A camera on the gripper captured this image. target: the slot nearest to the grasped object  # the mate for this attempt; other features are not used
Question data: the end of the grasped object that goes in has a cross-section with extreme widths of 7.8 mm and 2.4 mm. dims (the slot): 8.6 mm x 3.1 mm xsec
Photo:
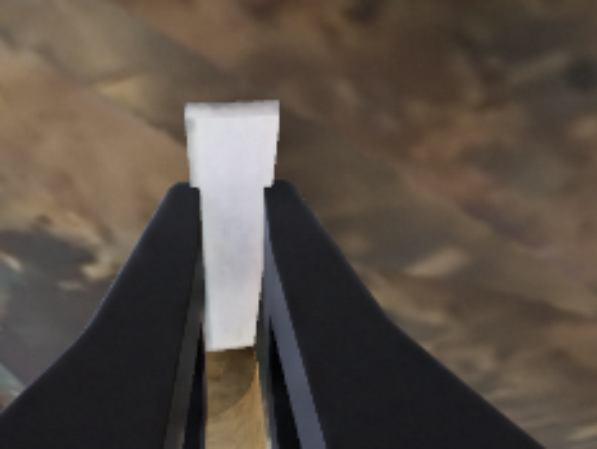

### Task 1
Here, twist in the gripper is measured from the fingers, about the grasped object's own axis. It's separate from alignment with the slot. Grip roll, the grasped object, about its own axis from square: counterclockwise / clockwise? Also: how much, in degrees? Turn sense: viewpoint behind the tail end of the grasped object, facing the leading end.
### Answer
2° clockwise
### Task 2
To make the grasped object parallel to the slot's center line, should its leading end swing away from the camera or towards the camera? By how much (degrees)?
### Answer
1° towards
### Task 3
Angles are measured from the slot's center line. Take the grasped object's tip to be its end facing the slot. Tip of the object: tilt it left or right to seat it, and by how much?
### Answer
Right by 5°
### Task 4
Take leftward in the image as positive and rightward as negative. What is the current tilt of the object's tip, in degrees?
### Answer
5°
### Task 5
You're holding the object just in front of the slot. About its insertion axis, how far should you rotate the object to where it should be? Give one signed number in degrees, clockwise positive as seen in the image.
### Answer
+11°
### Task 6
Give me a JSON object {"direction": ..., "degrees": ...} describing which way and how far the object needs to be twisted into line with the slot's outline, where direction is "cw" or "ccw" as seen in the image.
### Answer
{"direction": "cw", "degrees": 11}
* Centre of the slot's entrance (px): [188, 368]
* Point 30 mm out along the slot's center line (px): [157, 198]
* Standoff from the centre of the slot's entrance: 4 mm
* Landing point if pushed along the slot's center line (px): [232, 363]
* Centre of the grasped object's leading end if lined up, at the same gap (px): [185, 350]
